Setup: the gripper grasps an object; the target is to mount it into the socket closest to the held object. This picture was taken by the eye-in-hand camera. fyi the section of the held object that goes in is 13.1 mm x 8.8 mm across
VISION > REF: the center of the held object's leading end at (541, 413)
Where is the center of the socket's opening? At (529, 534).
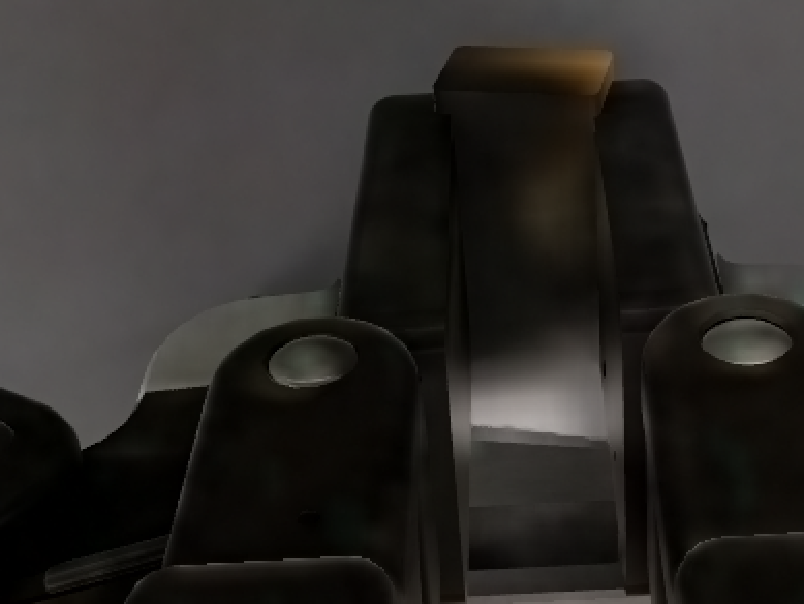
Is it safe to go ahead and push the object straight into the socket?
Not yet. Tilt the object's tail end 11.1° away from the camera, pivoting on its leading end. Twist it 10.4° counterclockwise, as seen from its tail end. Move the object 1.6 mm left and 6.1 mm towards the camera. Then slide it straight in.
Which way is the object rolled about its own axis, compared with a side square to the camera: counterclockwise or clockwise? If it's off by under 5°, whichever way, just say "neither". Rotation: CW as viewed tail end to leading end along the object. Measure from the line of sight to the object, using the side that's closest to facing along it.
Clockwise
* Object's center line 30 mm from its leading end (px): (527, 90)
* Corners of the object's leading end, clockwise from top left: (477, 380), (624, 389), (611, 449), (455, 438)
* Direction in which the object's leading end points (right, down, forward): [0.04, 0.94, 0.35]
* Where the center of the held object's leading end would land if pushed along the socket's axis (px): (546, 499)
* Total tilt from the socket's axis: 11.1°
